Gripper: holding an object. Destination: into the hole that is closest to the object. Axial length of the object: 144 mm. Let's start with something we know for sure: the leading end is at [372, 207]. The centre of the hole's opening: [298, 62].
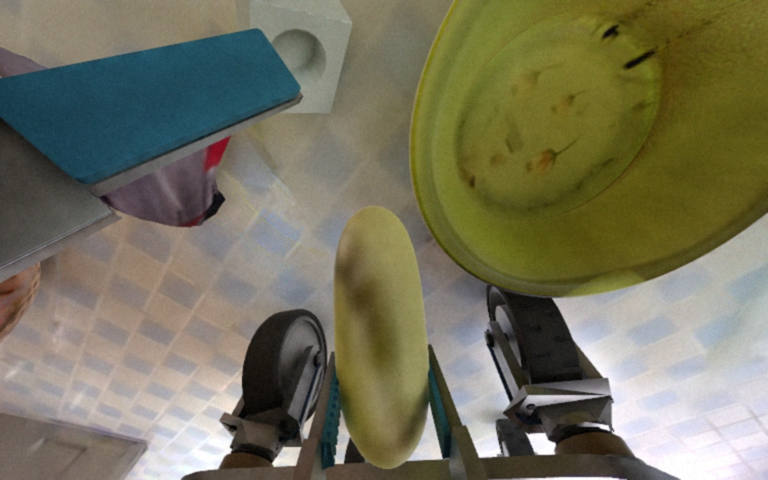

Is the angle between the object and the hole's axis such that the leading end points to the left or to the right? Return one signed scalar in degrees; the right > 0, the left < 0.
22

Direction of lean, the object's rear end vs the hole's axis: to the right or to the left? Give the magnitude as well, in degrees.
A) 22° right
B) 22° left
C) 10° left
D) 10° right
B

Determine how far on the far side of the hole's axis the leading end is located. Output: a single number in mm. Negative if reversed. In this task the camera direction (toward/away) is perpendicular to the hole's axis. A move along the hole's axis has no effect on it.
1

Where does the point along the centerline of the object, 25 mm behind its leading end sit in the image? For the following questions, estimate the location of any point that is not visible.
[374, 244]

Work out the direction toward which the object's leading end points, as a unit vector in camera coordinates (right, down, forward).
[-0.08, -0.98, 0.20]

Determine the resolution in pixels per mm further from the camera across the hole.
1.3

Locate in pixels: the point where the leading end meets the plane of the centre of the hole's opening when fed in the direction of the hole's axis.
[298, 63]

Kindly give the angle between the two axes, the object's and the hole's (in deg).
22
